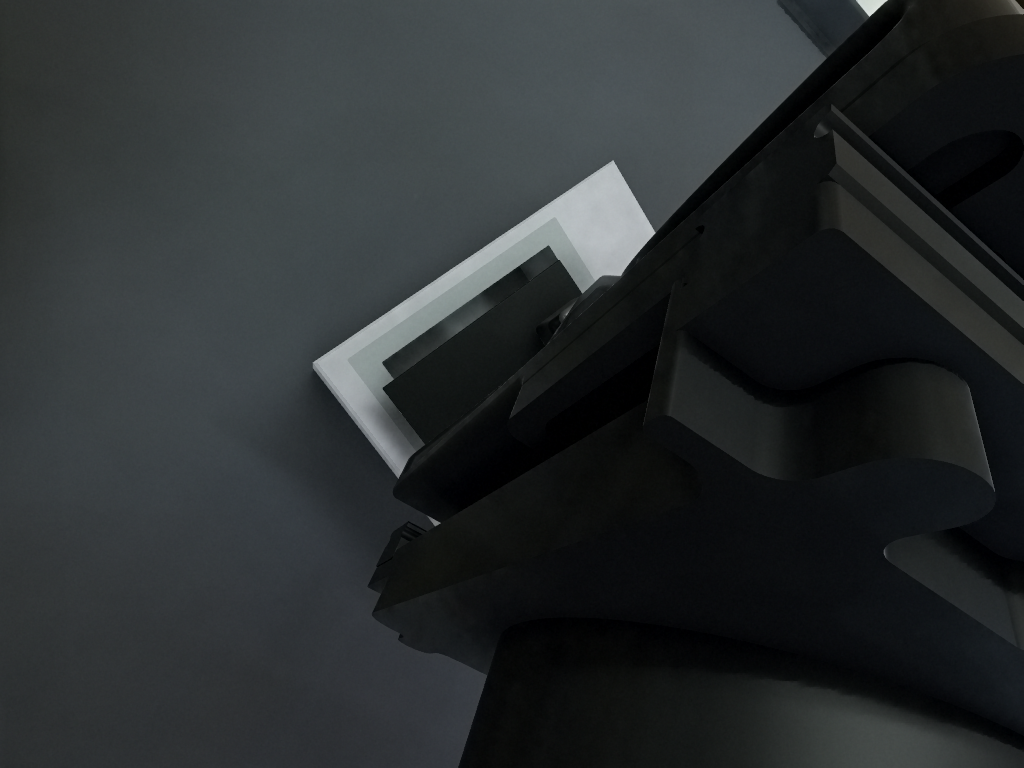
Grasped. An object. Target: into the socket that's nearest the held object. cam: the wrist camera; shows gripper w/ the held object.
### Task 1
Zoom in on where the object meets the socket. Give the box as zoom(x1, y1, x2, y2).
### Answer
zoom(180, 158, 790, 768)
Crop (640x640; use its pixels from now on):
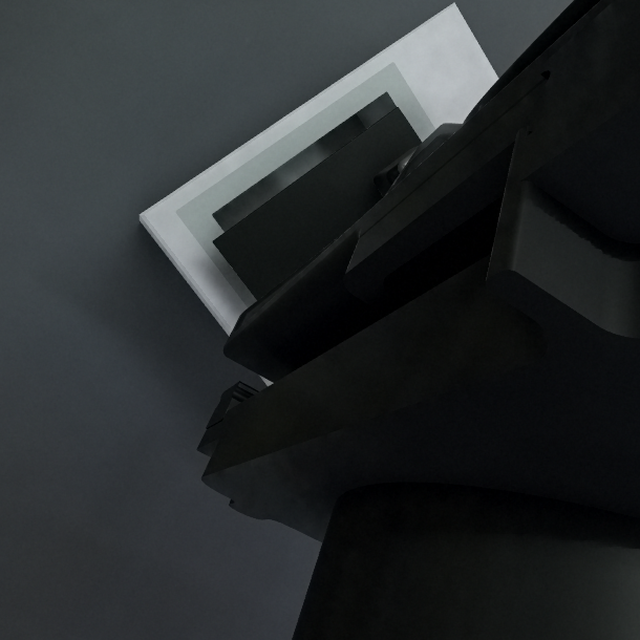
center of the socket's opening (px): [356, 226]
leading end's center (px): [364, 250]
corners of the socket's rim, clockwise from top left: [211, 214], [386, 91], [479, 237], [325, 368]
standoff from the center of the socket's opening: 14.9 mm
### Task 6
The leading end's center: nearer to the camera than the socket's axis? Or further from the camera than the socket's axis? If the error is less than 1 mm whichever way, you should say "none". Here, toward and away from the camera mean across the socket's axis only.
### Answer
nearer
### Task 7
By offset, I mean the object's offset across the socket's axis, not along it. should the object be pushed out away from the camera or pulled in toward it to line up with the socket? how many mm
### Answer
pushed out away from the camera, 3.0 mm
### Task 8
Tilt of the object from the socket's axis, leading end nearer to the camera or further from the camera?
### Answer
further
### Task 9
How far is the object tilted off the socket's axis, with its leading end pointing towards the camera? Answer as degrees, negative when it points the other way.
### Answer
-4
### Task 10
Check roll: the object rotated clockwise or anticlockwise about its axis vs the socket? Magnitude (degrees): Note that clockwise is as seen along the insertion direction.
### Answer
0°
